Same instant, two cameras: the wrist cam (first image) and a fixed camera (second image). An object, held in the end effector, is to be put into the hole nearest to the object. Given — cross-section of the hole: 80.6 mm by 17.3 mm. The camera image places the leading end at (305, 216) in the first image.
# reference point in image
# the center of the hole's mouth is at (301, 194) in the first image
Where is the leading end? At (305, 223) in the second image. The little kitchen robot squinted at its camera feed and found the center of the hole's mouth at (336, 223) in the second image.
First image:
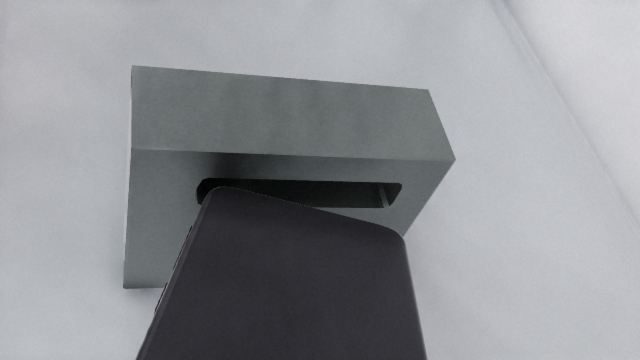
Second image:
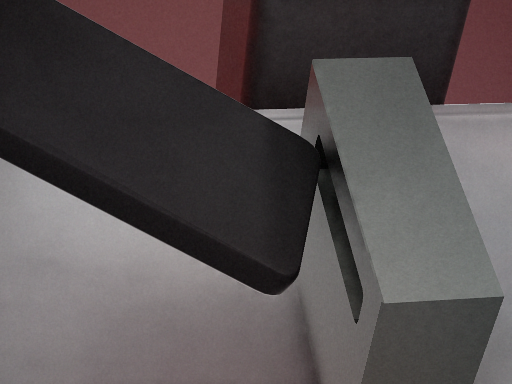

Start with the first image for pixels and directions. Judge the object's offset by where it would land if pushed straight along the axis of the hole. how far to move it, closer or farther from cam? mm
farther, 1 mm
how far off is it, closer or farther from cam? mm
closer, 1 mm
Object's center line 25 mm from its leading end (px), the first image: (302, 252)
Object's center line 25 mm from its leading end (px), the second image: (244, 190)
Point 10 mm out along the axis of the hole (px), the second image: (308, 225)
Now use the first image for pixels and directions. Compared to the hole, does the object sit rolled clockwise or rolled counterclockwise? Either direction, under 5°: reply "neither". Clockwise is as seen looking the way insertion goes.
neither
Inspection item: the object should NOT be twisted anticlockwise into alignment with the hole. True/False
False
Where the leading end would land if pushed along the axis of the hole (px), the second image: (336, 221)
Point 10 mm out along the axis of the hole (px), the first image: (306, 215)
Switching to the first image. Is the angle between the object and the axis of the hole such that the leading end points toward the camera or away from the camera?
Away
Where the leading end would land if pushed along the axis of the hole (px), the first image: (301, 193)
